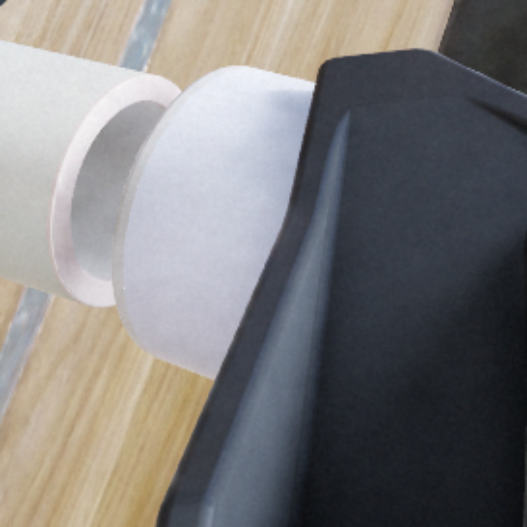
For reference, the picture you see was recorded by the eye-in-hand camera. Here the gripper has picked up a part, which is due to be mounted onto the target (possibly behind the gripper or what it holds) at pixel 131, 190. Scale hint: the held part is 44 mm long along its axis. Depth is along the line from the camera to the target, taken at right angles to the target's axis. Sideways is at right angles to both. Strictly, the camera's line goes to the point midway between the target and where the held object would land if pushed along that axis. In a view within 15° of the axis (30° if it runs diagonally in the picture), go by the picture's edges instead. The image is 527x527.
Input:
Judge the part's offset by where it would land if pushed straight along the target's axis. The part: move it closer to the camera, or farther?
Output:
Closer
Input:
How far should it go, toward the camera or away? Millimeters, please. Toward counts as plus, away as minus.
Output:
+3.4 mm
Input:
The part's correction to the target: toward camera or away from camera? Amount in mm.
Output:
Toward camera, 3.4 mm.
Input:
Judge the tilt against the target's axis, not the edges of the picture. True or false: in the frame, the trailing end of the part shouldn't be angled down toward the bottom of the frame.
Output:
True
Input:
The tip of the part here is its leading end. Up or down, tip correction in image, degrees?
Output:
Down 2°
